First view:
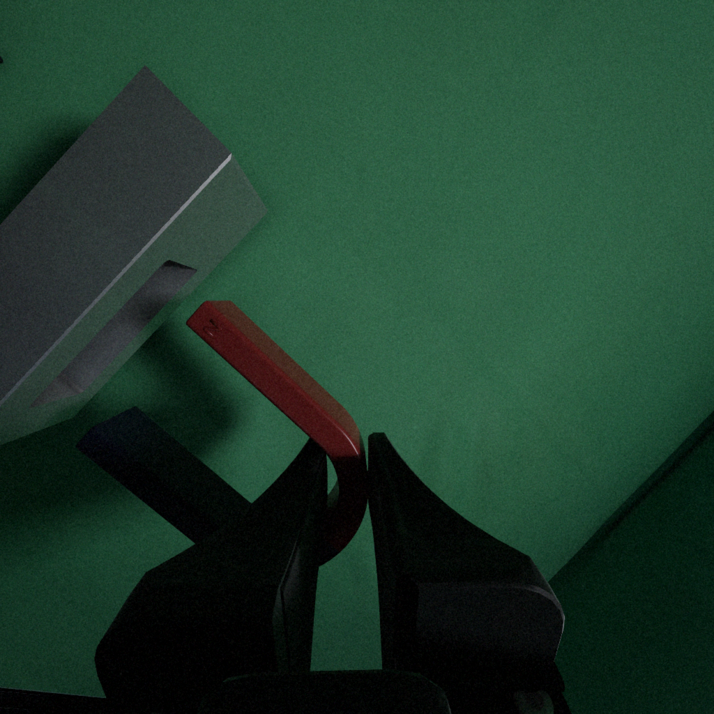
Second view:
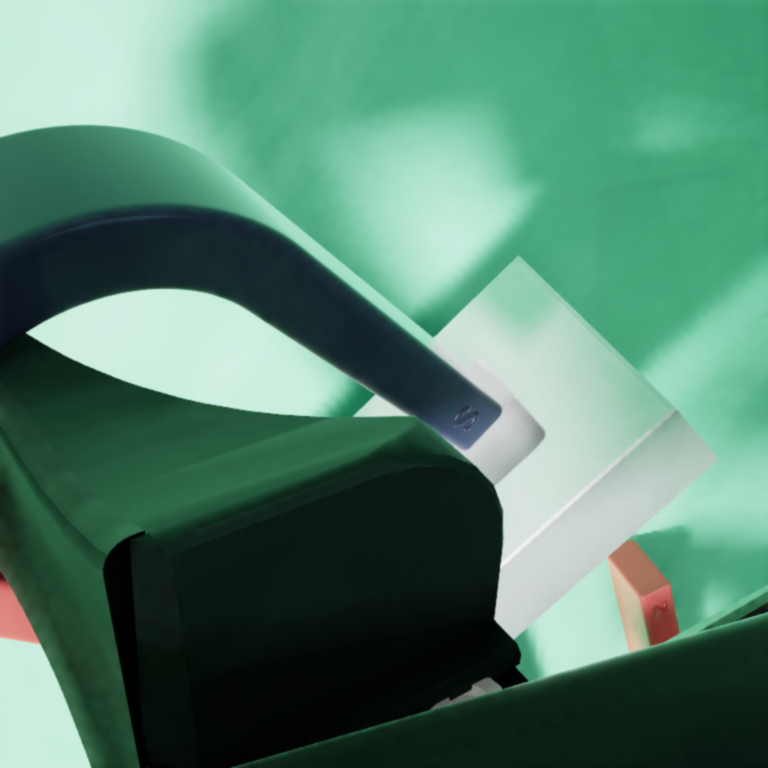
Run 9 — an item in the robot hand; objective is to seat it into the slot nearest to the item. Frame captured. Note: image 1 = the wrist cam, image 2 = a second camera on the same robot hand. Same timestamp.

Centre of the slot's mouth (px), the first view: x=119, y=333
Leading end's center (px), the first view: x=156, y=367
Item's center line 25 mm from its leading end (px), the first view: x=218, y=422
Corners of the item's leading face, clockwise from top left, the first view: x=204, y=299, x=231, y=299, x=118, y=420, x=70, y=446
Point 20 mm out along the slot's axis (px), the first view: x=169, y=377
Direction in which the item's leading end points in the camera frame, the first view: [-0.71, -0.69, -0.13]
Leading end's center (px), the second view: x=344, y=507
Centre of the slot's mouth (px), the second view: x=389, y=509
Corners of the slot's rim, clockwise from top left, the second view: x=250, y=573, x=479, y=355, x=549, y=435, x=298, y=667
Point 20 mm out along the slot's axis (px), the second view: x=324, y=478
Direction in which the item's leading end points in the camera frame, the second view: [0.52, 0.36, 0.77]
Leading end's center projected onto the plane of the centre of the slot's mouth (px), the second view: x=395, y=530
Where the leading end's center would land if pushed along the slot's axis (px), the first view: x=114, y=331
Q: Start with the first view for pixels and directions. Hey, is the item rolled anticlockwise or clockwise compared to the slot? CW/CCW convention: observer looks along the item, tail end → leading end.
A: Anticlockwise
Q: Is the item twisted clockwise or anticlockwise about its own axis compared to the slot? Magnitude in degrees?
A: Anticlockwise, 4°
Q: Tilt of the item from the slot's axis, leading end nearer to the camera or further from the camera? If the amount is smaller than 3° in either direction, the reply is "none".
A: none
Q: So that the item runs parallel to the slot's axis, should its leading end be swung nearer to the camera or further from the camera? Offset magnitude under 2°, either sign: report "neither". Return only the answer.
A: neither
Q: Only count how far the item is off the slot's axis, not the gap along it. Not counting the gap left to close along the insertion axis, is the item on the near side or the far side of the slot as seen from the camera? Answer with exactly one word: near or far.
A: near
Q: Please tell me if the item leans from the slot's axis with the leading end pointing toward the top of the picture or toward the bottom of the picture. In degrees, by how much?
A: 0°
